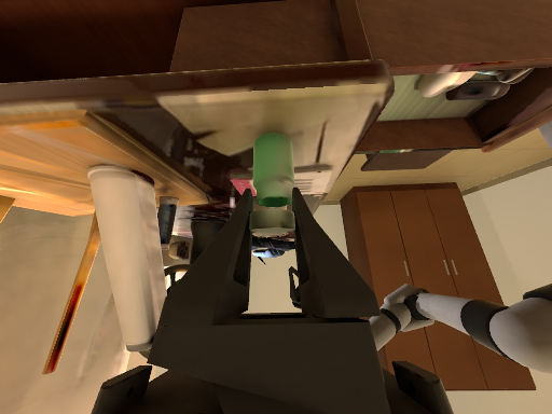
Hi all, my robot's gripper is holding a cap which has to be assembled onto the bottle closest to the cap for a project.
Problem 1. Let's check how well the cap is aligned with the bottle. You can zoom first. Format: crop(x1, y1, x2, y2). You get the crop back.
crop(220, 150, 330, 260)
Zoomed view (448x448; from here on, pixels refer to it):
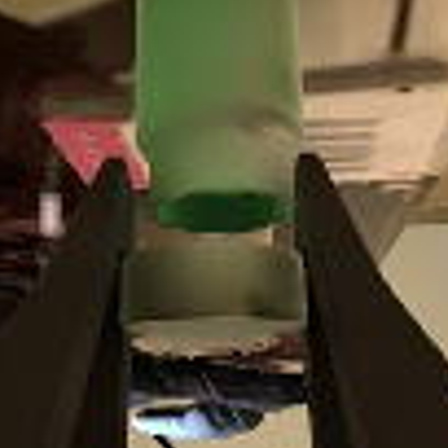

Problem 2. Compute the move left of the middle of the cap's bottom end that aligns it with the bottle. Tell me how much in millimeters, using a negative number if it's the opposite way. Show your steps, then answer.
Leading end at (213, 261), bottle at (222, 214)
Gap along the axis ≈ 8.6 mm
Pushed straight on, it lands at (212, 212)
Its miss has a component of 9.7 px left
Scale that way ≈ 5.92 px/mm
Offset = 9.7 / 5.92 = 1.6 mm
Answer: -1.6

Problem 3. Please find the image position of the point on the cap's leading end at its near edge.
(212, 240)

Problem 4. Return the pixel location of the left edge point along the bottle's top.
(148, 216)

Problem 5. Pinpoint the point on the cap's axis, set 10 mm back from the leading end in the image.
(213, 322)

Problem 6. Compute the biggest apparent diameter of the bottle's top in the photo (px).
147 px

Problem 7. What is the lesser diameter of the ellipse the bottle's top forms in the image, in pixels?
48 px

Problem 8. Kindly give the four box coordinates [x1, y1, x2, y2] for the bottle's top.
[148, 188, 295, 236]

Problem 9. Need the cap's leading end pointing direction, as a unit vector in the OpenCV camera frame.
[-0.01, -0.97, 0.24]

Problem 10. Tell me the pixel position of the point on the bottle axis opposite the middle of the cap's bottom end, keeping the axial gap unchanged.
(223, 263)

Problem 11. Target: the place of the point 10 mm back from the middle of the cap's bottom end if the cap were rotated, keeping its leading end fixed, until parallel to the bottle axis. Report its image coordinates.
(214, 321)

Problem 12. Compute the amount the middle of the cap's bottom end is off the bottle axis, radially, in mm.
2.2 mm
